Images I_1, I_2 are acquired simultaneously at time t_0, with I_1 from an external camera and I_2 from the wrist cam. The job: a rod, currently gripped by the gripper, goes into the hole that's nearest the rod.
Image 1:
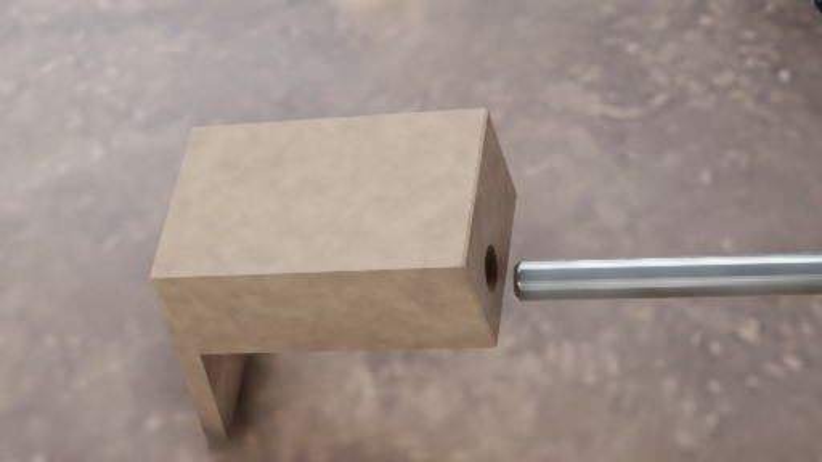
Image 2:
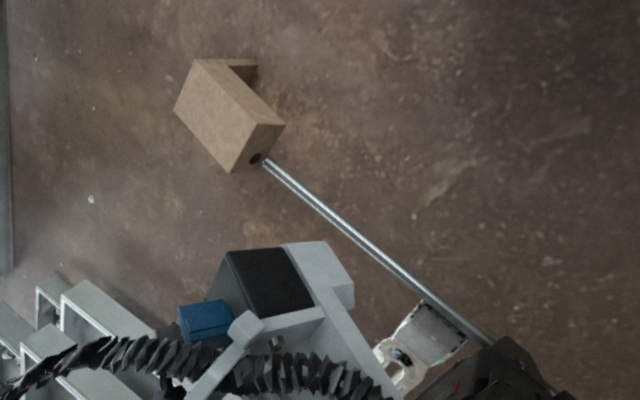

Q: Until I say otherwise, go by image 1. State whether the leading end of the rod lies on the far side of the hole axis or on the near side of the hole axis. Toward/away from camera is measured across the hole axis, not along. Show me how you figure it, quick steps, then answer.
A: Image 1: leading end at (514, 280), hole at (491, 269)
Image 2: leading end at (265, 160), hole at (255, 158)
Let g be the gap along the axis, d the offset away from image 1's camera, and s the offset downward in image 1
s ≈ 2.3 mm
In image 1 it looks 4.1 mm out along the axis: 0.97 g + 0.24 d = 4.1
In image 2 it looks 3.5 mm across the axis (right is positive): 0.93 d - 0.37 s = 3.5
Solving: g = 3.1 mm, d = 4.7 mm
Answer: far side

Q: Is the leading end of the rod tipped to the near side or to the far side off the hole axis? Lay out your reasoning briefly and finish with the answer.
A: If it were straight, the rod would be seen about 77° from end-on
It's seen about 85° from end-on
Its tail end leans 85 - 77 = 8° to the far side, so its leading end points to the near side
Answer: near side

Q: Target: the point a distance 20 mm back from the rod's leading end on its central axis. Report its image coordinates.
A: (627, 278)

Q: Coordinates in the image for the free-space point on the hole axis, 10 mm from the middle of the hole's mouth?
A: (546, 267)

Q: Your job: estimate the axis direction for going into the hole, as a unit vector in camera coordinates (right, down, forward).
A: [-0.96, 0.04, 0.29]

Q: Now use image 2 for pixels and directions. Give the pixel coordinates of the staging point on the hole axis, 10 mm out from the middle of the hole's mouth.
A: (266, 170)

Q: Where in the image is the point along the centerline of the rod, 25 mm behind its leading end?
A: (296, 186)

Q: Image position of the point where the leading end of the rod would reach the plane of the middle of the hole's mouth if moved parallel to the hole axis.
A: (262, 157)

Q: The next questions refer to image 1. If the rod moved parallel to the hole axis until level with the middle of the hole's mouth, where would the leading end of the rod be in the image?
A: (498, 281)

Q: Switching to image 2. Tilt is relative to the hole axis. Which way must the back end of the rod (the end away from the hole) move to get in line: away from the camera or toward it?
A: Toward it

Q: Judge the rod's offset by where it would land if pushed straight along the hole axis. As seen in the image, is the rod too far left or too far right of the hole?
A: Too far right
